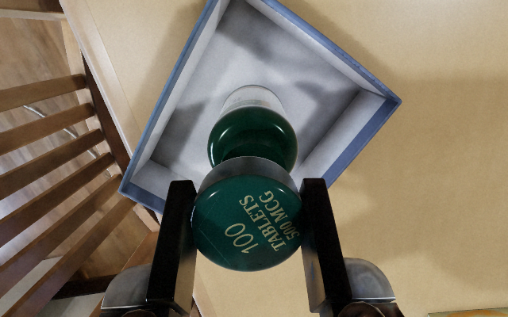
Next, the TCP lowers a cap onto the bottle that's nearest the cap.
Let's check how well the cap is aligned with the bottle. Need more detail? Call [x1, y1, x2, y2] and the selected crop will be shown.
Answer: [180, 80, 350, 250]
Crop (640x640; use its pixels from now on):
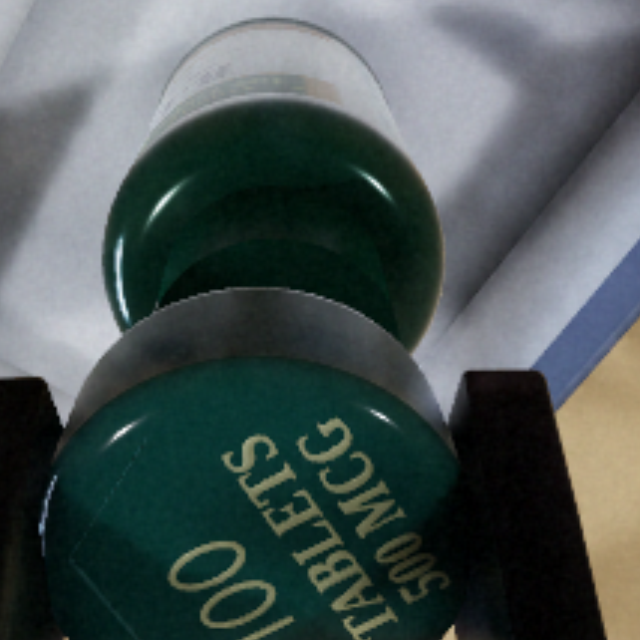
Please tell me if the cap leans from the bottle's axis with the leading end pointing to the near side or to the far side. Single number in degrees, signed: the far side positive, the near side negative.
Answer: 1.8
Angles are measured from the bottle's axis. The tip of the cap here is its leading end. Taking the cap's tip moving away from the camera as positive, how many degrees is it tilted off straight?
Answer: 1.8°
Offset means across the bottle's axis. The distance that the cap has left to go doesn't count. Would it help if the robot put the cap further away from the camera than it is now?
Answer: No
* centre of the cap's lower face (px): x=256, y=457
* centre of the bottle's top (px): x=274, y=356
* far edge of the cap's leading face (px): x=256, y=606
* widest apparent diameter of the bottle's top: 254 px
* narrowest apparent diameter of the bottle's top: 223 px
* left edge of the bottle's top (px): x=146, y=354
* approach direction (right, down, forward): [-0.01, -0.42, 0.91]
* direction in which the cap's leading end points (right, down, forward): [-0.02, -0.39, 0.92]
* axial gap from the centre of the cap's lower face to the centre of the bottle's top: 19 mm
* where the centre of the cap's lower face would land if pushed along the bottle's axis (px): x=259, y=369
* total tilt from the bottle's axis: 2.0 degrees
